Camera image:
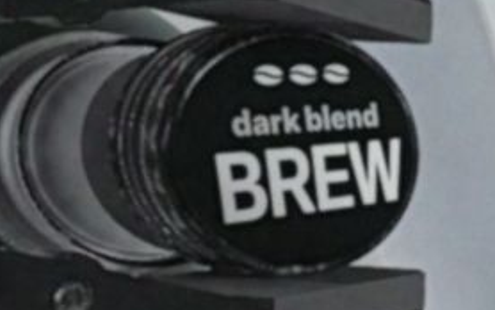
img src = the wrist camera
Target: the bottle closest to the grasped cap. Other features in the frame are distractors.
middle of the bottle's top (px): (200, 151)
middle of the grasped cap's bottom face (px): (250, 149)
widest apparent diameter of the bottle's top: 223 px
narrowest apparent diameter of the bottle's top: 203 px
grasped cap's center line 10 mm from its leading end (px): (281, 150)
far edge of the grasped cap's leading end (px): (367, 144)
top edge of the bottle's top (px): (187, 46)
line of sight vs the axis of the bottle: 28.9°
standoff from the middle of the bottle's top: 13.3 mm
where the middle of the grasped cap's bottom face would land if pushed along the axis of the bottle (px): (201, 151)
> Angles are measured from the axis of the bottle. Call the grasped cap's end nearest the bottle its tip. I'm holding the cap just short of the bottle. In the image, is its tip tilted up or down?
Up
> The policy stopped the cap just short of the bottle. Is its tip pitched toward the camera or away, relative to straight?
Its tip is pitched away from the camera.
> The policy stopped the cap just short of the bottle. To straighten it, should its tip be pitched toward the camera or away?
Its tip should be pitched toward the camera.
